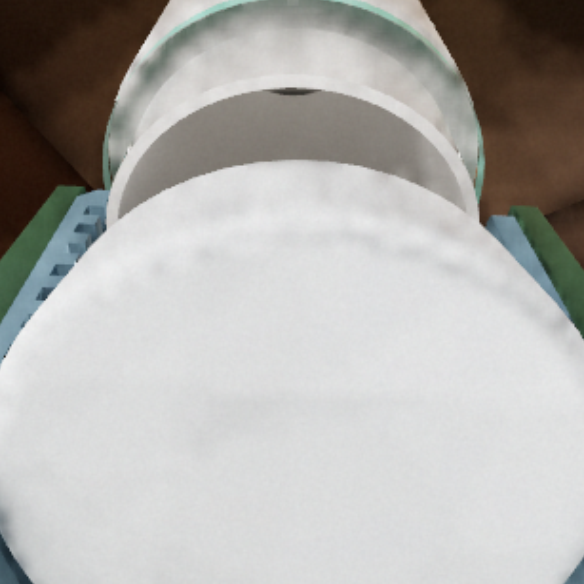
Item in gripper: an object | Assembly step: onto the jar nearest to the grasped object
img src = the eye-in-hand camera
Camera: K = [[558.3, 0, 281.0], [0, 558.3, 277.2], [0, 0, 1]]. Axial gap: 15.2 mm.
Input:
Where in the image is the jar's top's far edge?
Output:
(290, 373)
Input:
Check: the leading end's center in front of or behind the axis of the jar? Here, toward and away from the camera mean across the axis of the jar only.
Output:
behind
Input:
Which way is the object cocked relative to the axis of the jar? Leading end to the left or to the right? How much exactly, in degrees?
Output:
left, 1°
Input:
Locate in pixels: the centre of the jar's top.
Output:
(291, 255)
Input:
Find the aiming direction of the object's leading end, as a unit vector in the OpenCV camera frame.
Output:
[0.01, -0.43, 0.90]
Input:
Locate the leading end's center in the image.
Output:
(294, 395)
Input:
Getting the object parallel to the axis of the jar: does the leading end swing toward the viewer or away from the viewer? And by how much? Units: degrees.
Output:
toward, 16°
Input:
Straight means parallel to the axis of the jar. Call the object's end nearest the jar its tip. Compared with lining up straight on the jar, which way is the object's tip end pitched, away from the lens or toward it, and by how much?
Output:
Away from the lens, 16°
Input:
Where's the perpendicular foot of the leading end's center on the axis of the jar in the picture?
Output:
(290, 353)
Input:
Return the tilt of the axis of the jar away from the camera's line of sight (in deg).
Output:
39°
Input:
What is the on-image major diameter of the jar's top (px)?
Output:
373 px
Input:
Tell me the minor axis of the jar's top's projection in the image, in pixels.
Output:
298 px
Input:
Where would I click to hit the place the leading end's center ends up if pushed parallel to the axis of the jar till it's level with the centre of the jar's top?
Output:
(294, 296)
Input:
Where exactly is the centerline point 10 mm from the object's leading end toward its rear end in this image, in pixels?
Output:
(296, 465)
